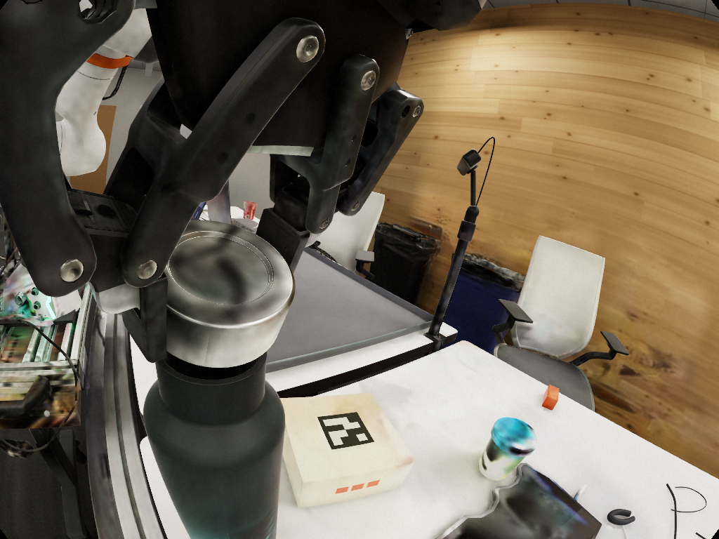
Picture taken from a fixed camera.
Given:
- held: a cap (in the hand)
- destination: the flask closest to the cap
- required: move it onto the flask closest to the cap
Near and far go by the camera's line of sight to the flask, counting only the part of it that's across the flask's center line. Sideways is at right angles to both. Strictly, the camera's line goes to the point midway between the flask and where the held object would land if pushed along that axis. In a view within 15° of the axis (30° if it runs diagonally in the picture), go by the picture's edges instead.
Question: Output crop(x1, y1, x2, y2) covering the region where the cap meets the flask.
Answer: crop(60, 220, 310, 470)
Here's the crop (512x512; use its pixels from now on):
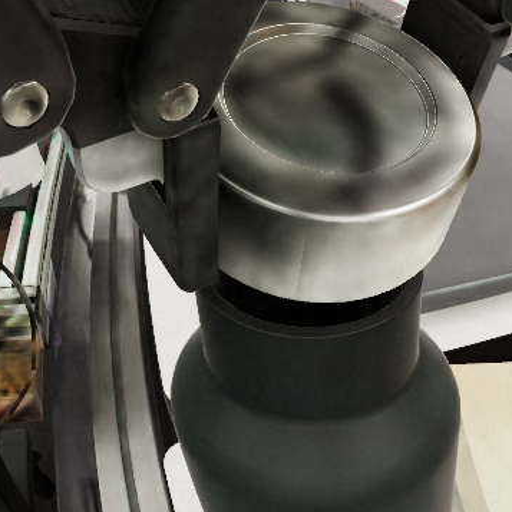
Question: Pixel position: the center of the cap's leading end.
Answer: (309, 177)
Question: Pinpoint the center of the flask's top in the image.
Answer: (307, 258)
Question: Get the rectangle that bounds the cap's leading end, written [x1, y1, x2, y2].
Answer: [164, 82, 449, 305]
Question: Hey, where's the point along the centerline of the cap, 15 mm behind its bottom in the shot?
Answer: (322, 118)
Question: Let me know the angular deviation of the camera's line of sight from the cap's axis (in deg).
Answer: 44.1
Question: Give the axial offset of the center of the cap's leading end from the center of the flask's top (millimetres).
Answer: 18.5
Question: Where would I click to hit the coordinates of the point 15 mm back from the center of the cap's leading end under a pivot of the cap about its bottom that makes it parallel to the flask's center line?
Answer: (312, 102)
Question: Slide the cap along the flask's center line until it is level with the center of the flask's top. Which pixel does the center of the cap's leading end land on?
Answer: (309, 258)
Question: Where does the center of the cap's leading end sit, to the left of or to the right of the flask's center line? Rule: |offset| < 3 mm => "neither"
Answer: neither
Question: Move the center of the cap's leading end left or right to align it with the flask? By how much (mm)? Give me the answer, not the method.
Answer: 0.5 mm left
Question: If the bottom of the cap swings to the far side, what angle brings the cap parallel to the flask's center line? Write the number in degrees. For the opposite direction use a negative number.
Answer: -19.8
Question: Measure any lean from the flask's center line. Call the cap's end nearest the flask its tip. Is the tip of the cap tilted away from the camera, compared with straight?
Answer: Yes
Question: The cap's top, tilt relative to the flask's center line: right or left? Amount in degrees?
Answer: 7.1° right
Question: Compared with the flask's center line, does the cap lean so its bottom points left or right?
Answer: Left
